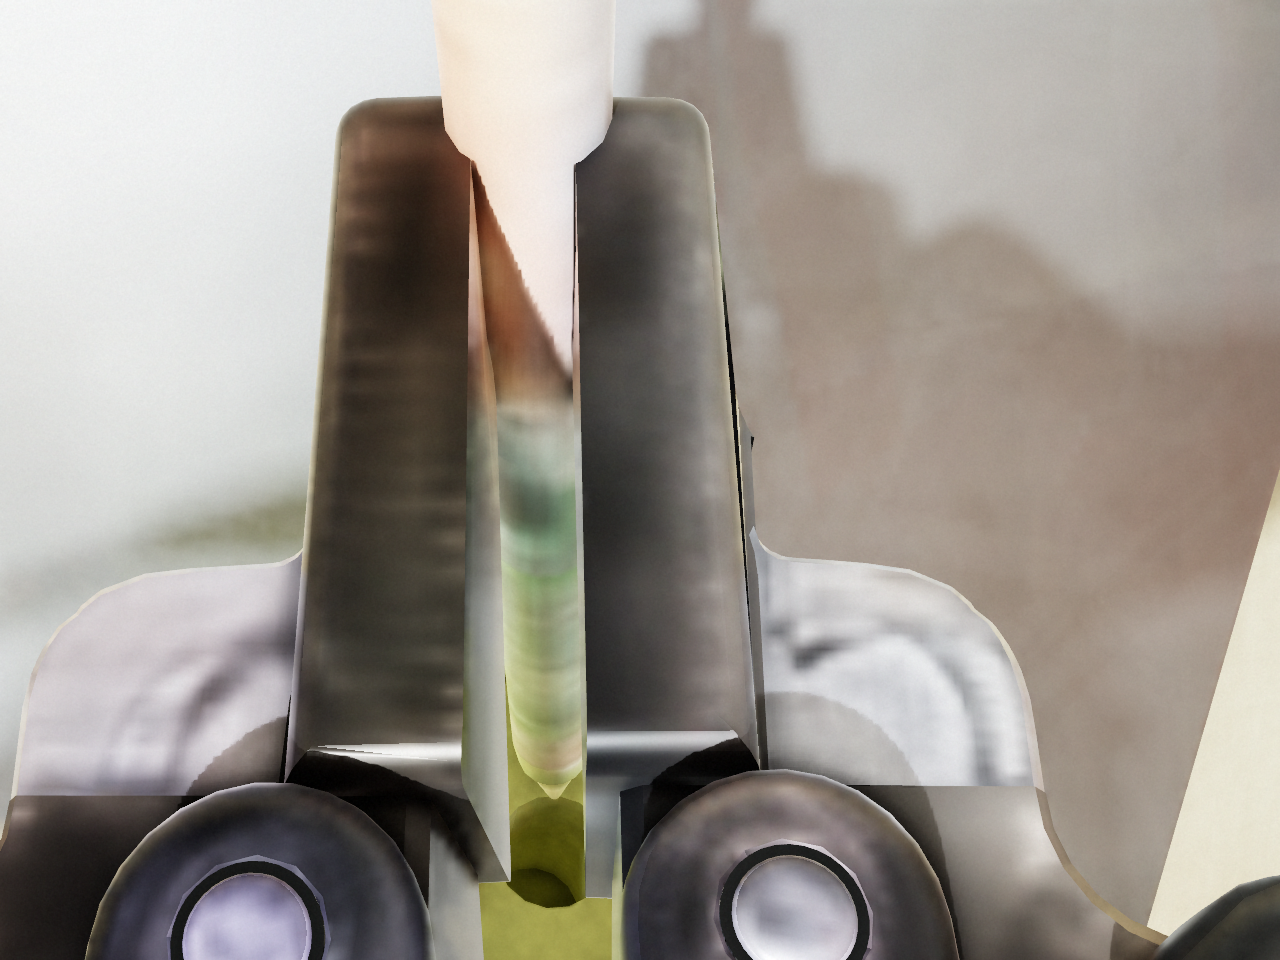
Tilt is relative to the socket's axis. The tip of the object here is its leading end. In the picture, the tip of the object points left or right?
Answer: right
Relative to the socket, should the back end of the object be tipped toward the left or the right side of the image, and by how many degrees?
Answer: Toward the right side, 6 degrees
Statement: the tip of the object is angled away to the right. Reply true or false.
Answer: true
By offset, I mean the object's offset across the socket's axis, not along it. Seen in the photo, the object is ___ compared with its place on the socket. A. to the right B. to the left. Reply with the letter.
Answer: B
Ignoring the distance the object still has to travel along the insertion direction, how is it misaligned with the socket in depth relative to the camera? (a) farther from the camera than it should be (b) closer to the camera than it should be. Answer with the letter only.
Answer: a
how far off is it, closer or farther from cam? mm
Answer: farther, 3.7 mm
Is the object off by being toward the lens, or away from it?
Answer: Away from the lens, 3.7 mm.
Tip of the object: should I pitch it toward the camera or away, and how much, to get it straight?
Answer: Toward, 3°
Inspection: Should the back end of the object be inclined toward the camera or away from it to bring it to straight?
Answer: The back end should be inclined 3° away from the camera.
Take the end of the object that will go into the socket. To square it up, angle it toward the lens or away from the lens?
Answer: Toward the lens
